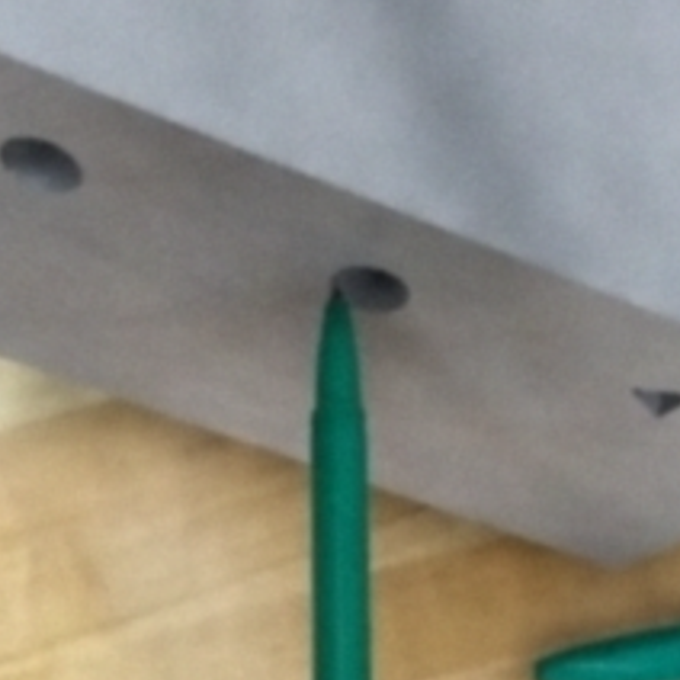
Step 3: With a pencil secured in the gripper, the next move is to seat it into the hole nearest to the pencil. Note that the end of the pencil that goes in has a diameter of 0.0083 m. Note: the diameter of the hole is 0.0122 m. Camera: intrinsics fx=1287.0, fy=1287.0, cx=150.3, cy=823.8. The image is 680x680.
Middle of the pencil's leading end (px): [336, 286]
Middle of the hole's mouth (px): [369, 290]
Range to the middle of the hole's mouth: 21.2 cm
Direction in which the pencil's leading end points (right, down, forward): [0.02, -0.97, 0.22]
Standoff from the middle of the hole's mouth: 0.2 mm
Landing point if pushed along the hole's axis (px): [336, 285]
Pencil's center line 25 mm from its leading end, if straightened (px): [299, 441]

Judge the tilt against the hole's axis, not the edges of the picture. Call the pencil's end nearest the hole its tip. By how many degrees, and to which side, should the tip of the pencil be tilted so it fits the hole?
13° to the right

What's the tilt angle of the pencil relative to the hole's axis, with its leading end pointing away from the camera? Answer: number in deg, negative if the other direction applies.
7

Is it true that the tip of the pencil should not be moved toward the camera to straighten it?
No

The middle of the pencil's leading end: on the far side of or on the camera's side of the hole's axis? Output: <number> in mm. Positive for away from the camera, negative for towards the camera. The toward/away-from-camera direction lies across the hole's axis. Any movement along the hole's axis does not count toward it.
0.7

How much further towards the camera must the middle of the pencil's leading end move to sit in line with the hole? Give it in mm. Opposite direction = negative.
0.7
